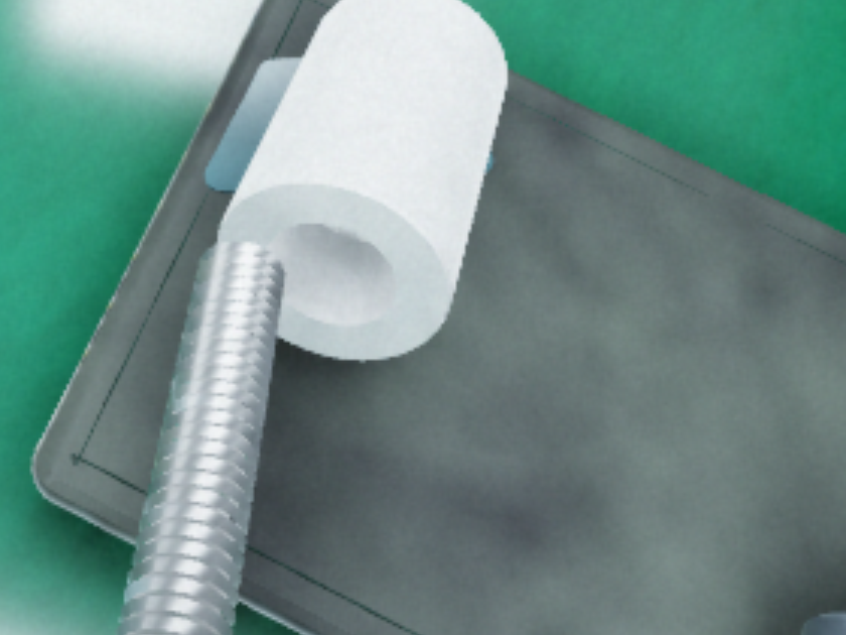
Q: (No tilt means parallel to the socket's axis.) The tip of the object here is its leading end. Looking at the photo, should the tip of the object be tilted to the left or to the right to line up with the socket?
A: To the right.

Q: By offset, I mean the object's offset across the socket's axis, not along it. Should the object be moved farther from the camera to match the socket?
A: Yes

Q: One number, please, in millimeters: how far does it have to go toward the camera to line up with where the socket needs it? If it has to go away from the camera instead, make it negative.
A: -4.9 mm

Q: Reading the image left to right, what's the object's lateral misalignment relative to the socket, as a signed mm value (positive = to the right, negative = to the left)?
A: -7.7 mm

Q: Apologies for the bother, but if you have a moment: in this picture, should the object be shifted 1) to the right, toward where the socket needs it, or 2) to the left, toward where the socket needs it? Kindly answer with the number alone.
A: 1

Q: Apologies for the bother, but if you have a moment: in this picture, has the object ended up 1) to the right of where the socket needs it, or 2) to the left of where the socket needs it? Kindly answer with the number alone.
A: 2
